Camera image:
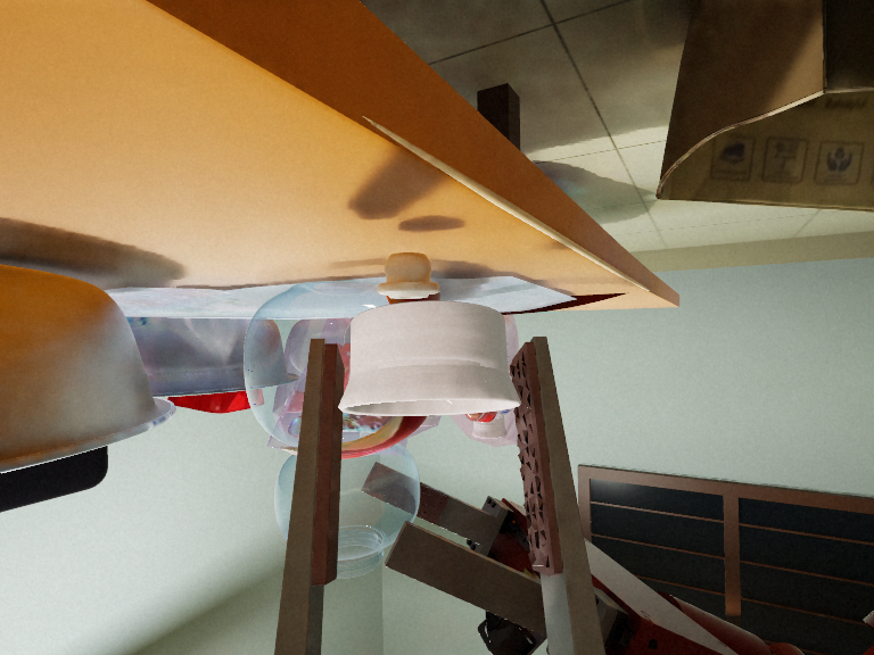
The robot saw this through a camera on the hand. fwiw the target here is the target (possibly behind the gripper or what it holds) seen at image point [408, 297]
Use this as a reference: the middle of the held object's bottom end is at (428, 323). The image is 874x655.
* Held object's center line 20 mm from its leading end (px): (430, 396)
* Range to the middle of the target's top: 13.6 cm
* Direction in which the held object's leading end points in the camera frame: [-0.03, -0.97, 0.25]
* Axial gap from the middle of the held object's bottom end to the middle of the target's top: 7.2 mm
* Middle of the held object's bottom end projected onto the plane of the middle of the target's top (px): (427, 296)
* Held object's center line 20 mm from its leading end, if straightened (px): (429, 396)
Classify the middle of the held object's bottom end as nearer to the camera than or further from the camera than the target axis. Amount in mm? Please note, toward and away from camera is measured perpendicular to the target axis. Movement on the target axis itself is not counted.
Unclear from this view: probably between 13.0 mm nearer and 6.0 mm further. A closer look or another angle would help.
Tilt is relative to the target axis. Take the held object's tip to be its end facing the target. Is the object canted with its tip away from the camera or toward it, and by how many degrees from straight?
Tip away from the camera, 14°
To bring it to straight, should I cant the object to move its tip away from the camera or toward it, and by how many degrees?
Tip toward the camera, 14°
